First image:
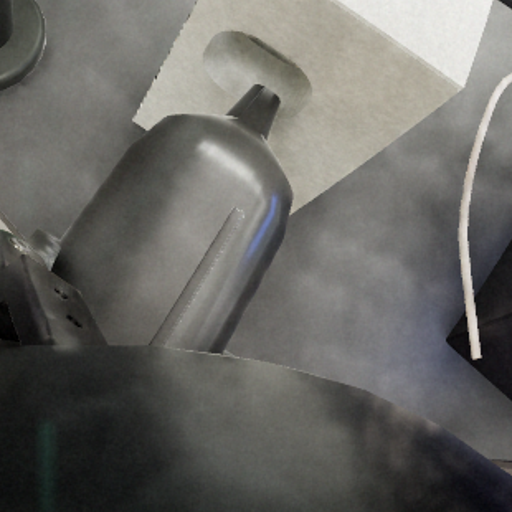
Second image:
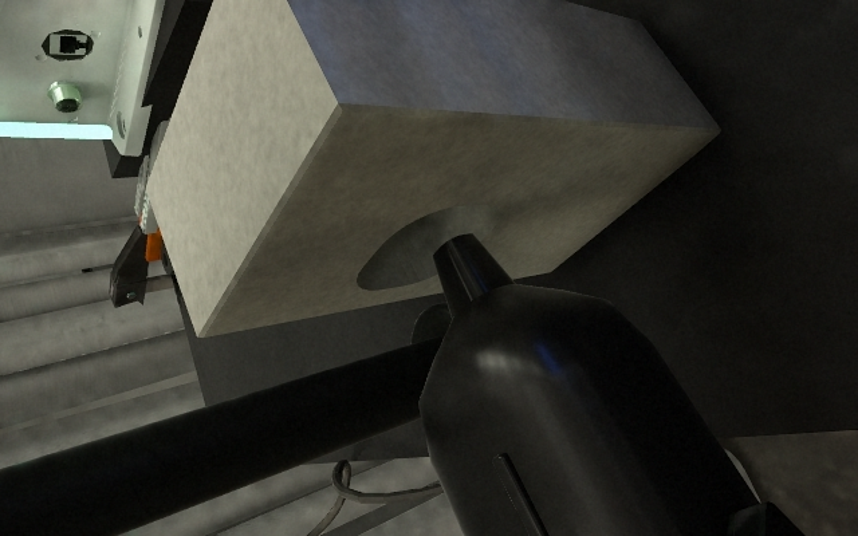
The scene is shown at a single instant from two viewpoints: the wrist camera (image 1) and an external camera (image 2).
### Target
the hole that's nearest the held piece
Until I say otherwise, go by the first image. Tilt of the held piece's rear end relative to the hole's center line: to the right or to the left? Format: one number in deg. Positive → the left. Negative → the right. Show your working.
Leading end at [264, 96]
50 mm back along its center line: [174, 242]
If it were straight, that would be at [175, 241]
The difference has a component of 0.2 px to the left
At about 4.05 px/mm, that's 0.2 / 4.05 = 0.0 mm
Its rear end leans asin(0.0 / 50) = 0° that way
So: 0

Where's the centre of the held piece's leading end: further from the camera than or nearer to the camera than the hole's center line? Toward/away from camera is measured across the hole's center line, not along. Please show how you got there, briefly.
The first image: leading end at [264, 96], hole at [255, 76]
The second image: leading end at [453, 246], hole at [429, 249]
Let g be the gap along the axis, d the offset away from the first image's camera, and s the offset to the right in the first image
s ≈ 5.0 mm
In the first image it looks 3.5 mm out along the axis: 0.83 g + 0.56 d - 0.01 s = 3.5
In the second image it looks 4.9 mm across the axis (right is positive): 0.76 d + 0.65 s = 4.9
Solving: g = 2.8 mm, d = 2.2 mm
So: Further

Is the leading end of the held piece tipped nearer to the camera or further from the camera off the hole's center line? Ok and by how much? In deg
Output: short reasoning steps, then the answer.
Leading end at [264, 96]
50 mm back along its center line: [174, 242]
If it were straight, that would be at [175, 241]
The difference has a component of 1.6 px further from the camera
At about 1.33 px/mm, that's 1.6 / 1.33 = 1.2 mm
Its rear end leans asin(1.2 / 50) = 1° that way, so its leading end points nearer to the camera
So: 1° nearer

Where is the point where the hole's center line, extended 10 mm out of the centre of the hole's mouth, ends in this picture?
[239, 102]

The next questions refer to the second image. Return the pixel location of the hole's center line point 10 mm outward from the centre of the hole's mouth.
[449, 289]

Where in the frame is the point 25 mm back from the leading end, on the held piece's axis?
[510, 350]

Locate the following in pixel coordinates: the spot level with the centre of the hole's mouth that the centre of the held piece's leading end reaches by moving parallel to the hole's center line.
[447, 235]

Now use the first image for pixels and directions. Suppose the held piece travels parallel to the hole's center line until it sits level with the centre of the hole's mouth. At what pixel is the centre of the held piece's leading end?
[268, 89]

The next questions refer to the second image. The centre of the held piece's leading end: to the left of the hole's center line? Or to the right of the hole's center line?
Right

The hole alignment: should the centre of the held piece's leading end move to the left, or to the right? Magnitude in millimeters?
5.0 mm left
